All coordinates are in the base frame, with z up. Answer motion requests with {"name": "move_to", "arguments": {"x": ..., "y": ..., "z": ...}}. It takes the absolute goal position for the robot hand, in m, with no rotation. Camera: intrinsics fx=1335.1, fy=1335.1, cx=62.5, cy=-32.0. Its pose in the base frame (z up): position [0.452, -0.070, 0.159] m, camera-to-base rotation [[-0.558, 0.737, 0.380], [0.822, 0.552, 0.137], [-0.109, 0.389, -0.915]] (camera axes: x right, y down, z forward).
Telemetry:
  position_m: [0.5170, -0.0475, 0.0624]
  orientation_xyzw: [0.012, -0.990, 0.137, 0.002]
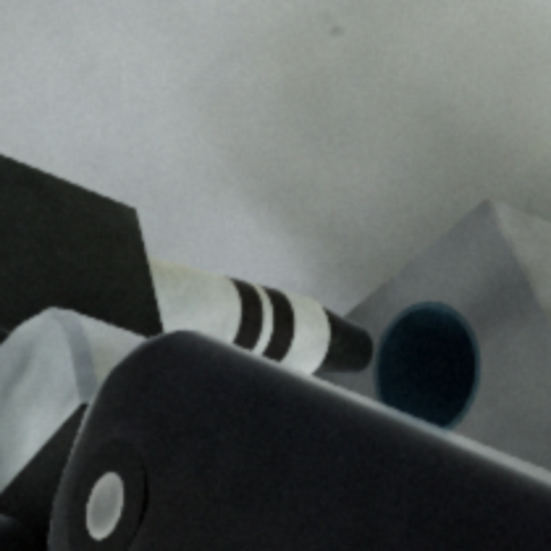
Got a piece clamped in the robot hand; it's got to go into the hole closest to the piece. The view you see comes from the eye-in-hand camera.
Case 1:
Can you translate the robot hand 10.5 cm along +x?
{"name": "move_to", "arguments": {"x": 0.6220, "y": -0.0475, "z": 0.0624}}
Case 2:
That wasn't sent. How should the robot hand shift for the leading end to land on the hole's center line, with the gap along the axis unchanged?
{"name": "move_to", "arguments": {"x": 0.5147, "y": -0.0465, "z": 0.0647}}
